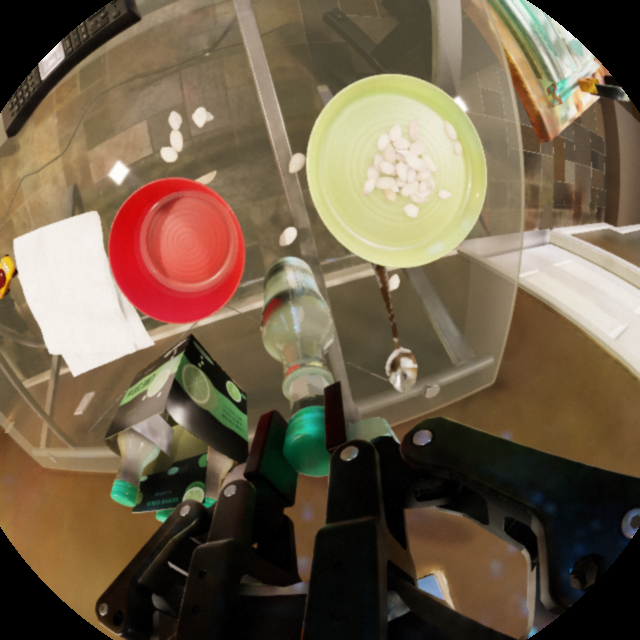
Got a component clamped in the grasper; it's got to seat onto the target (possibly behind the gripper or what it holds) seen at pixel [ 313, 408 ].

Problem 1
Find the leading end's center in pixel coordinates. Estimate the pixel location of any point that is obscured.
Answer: (317, 430)
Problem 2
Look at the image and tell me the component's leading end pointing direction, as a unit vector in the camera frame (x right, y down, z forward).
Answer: [0.01, -0.21, 0.98]
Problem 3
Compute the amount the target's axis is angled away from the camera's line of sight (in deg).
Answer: 50.1 deg
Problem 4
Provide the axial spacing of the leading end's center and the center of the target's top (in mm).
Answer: 12.4 mm
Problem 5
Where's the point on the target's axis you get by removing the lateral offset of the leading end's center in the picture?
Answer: (317, 430)
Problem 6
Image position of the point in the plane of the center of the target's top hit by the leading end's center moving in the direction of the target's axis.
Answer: (313, 408)
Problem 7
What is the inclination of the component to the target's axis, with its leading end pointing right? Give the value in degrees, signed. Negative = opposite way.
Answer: 7.6
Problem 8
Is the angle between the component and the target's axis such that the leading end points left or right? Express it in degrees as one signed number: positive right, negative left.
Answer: 7.6
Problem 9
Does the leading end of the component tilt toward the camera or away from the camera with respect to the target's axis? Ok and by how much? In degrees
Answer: Away, 19.3 deg
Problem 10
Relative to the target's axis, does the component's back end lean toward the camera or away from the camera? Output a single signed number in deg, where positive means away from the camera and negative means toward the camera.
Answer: -19.3
